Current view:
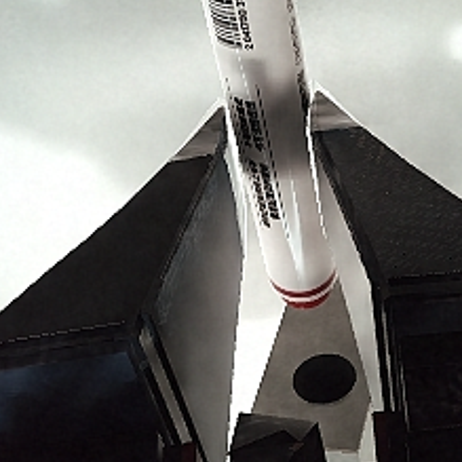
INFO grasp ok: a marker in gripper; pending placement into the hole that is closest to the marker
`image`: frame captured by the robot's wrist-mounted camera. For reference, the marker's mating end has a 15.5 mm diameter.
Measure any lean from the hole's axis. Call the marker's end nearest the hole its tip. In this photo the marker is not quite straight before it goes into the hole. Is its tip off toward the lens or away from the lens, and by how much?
Away from the lens, 13°
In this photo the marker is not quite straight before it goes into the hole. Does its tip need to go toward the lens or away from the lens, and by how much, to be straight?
Toward the lens, 13°
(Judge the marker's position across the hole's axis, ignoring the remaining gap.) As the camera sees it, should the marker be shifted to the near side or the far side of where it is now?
the far side
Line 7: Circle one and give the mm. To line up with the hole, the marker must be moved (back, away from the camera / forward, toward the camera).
Back, away from the camera, 2.6 mm
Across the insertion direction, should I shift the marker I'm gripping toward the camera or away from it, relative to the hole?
I should shift it away from the camera.
